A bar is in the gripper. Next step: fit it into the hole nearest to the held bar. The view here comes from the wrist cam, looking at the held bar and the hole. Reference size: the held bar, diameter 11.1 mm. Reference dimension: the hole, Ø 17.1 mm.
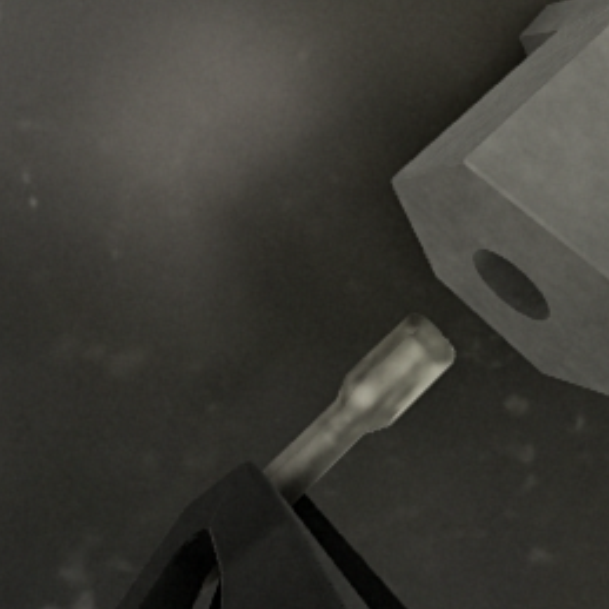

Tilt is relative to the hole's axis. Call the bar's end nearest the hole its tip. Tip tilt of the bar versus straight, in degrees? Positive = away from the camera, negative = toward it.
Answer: -4°
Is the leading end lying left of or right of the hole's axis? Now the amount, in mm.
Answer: left, 3.4 mm
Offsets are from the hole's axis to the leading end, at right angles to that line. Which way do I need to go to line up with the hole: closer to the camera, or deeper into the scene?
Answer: Closer to the camera.
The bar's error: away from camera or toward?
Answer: Away from the camera.
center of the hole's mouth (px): (509, 284)
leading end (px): (435, 332)
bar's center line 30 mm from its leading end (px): (311, 454)
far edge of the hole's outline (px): (497, 296)
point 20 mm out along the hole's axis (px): (434, 363)
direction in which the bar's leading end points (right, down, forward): [0.74, -0.63, 0.22]
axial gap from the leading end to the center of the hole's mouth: 15.0 mm
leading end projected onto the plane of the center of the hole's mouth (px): (490, 277)
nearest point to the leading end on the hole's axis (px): (453, 343)
